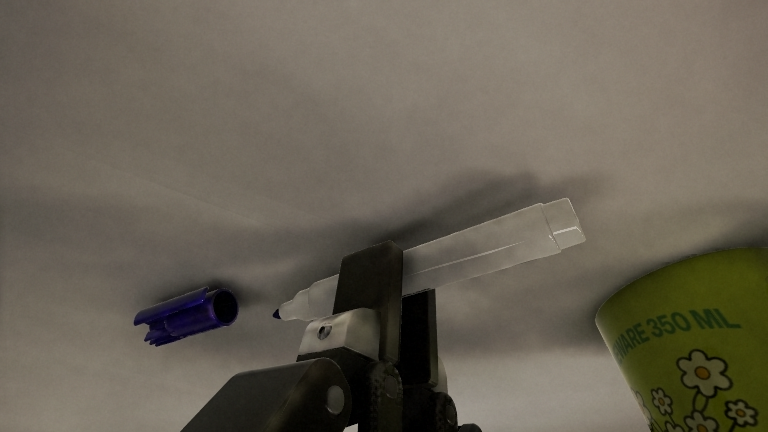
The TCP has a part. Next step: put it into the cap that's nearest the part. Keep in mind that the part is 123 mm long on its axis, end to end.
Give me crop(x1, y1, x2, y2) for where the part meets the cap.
crop(200, 230, 380, 410)
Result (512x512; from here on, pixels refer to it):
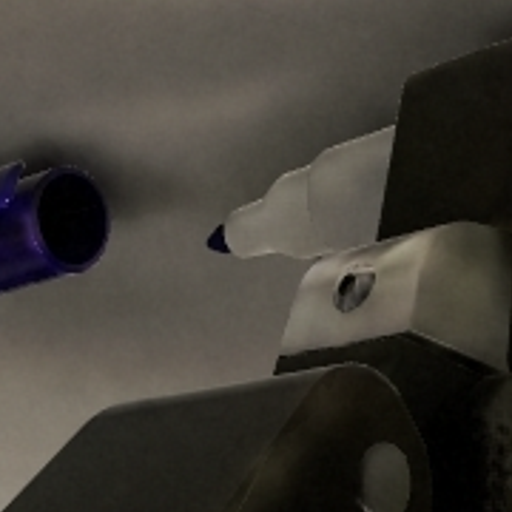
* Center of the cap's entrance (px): [73, 218]
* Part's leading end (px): [209, 243]
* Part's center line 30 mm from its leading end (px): [353, 197]
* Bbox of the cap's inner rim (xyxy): [37, 173, 105, 265]
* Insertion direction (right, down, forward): [-0.92, 0.30, 0.25]
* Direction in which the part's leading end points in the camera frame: [-0.81, 0.35, 0.47]
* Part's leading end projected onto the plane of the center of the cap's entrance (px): [142, 262]
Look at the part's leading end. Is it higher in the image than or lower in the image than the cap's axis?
Lower
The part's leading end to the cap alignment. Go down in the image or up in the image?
Up
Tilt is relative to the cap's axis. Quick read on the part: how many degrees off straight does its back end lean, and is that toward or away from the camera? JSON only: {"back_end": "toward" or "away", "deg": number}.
{"back_end": "toward", "deg": 14}
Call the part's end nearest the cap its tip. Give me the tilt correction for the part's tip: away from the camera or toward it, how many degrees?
Toward the camera, 14°
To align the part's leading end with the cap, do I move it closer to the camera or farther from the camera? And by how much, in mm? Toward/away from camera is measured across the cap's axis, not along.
Closer, 12 mm
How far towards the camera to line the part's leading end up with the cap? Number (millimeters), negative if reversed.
12
